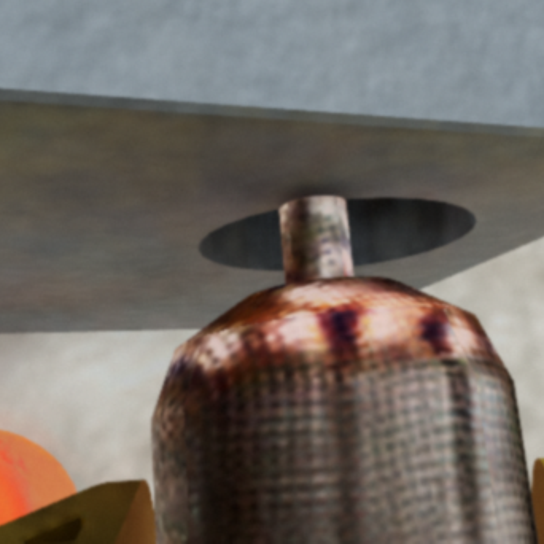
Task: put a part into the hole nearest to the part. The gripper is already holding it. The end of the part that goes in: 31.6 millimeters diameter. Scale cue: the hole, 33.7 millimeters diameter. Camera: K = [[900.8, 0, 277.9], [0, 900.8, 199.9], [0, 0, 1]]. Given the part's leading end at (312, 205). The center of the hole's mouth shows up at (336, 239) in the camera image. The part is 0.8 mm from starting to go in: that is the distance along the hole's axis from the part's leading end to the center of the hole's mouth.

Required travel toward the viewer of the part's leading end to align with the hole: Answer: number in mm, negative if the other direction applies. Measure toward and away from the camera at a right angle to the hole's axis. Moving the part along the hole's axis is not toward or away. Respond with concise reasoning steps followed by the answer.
Leading end at (312, 205), hole at (336, 239)
Gap along the axis ≈ 0.8 mm
Pushed straight in, it lands at (311, 197)
Its miss has a component of 43.5 px toward the viewer
Scale that way ≈ 2.33 px/mm
Offset = 43.5 / 2.33 = 18.7 mm
=> -18.7

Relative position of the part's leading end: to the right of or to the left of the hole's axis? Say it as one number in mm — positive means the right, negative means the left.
-2.3

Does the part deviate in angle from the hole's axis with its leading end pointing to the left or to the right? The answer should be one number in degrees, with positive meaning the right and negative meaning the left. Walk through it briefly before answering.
Leading end at (312, 205)
30 mm back along its center line: (338, 512)
If it were straight, that would be at (342, 512)
The difference has a component of 3.9 px to the left
At about 10.72 px/mm, that's 3.9 / 10.72 = 0.4 mm
Its tail end leans asin(0.4 / 30) = 1° that way, so its leading end points to the right
=> 1
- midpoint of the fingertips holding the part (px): (341, 498)
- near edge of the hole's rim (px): (334, 200)
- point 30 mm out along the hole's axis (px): (363, 495)
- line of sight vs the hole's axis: 76 deg
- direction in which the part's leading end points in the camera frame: [-0.07, -0.96, 0.29]
